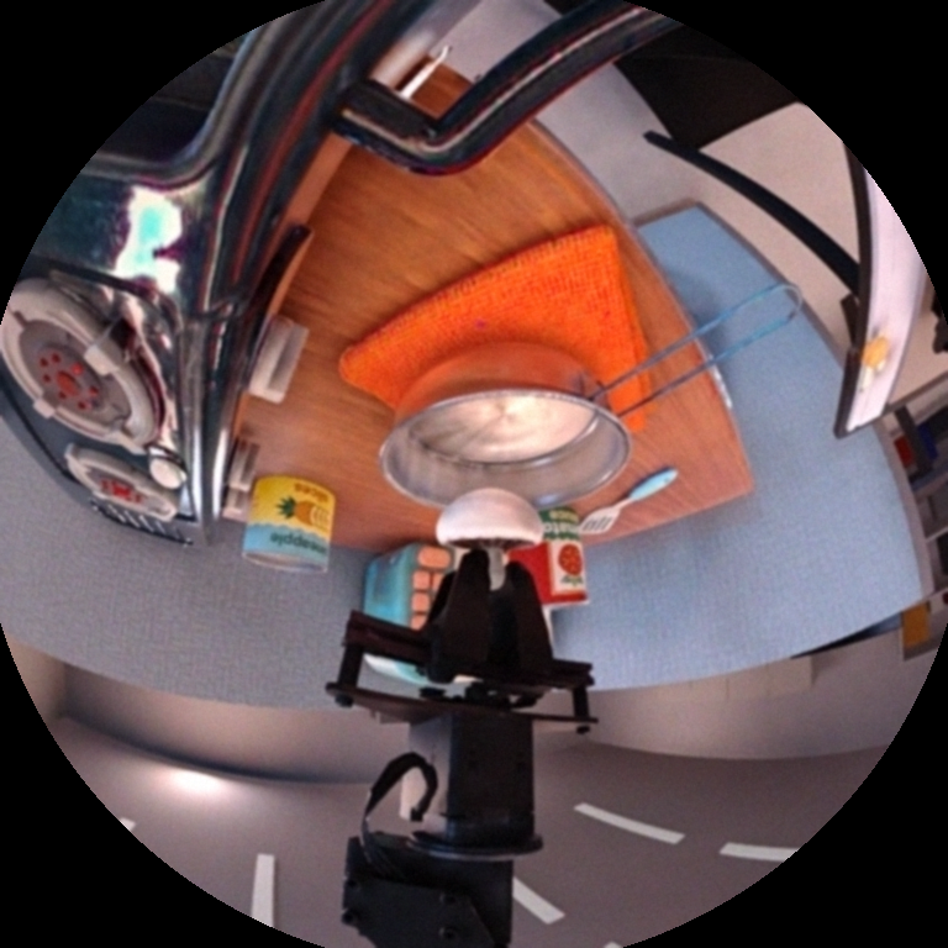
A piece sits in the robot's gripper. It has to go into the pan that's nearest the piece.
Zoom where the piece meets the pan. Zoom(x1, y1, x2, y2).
zoom(310, 300, 730, 720)
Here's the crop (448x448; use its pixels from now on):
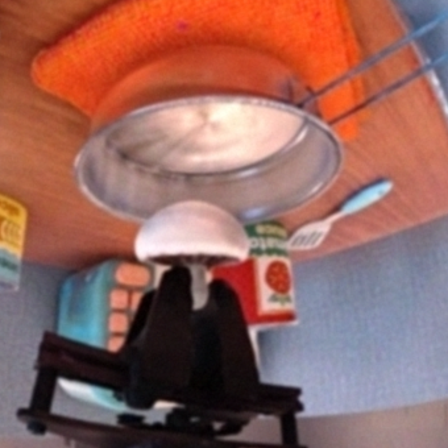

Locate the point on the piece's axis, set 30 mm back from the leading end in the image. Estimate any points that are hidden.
[192, 276]

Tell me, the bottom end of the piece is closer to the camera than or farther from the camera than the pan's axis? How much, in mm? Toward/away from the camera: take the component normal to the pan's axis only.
Farther, 16.2 mm

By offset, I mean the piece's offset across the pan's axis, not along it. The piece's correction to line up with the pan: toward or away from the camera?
Toward

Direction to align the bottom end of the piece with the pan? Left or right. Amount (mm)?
Right, 6.4 mm

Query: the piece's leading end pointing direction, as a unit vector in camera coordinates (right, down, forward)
[0.02, -0.94, 0.33]

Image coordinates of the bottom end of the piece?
[192, 202]

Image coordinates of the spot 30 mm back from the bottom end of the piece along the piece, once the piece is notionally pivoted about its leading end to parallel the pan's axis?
[195, 274]

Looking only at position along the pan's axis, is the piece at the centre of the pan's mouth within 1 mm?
Yes

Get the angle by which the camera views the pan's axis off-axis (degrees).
63.7 deg

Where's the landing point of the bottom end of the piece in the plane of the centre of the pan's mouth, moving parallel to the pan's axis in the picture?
[192, 202]

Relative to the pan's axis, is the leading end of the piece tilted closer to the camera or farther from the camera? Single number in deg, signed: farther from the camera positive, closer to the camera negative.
-6.6

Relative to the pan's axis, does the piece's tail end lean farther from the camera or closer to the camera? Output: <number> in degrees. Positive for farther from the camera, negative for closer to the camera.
+6.6

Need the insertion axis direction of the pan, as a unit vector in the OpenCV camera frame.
[-0.02, -0.90, 0.44]
